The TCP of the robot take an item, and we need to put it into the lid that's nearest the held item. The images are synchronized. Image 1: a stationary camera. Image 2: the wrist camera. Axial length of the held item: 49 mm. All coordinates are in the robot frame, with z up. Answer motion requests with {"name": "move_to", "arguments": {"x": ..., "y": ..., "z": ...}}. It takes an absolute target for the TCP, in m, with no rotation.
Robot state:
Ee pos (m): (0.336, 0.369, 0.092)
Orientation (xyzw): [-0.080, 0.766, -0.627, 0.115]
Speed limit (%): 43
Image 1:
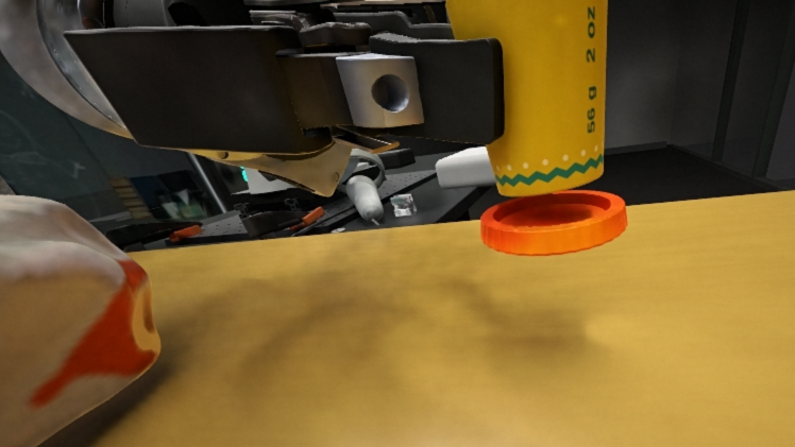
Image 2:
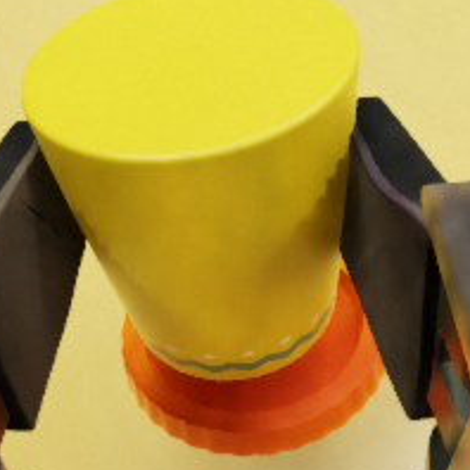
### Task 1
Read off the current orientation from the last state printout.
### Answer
[-0.080, 0.766, -0.627, 0.115]
